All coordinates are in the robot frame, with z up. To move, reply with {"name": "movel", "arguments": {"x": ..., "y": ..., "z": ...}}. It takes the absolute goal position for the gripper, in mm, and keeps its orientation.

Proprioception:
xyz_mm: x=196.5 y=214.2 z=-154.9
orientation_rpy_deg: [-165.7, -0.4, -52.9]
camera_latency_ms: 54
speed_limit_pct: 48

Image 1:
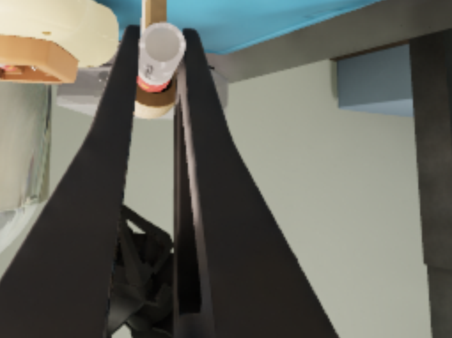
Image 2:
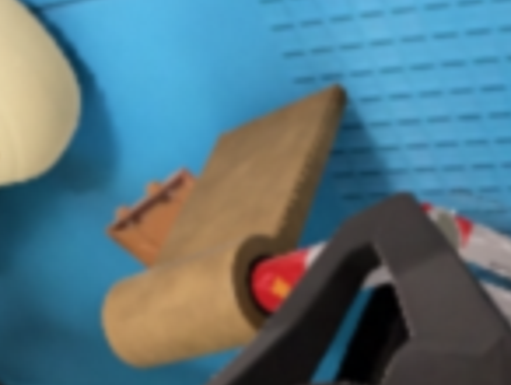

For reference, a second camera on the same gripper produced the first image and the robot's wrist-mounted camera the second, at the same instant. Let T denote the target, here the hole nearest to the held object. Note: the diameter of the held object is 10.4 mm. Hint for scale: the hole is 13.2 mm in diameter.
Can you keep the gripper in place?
{"name": "movel", "arguments": {"x": 196.5, "y": 214.2, "z": -154.9}}
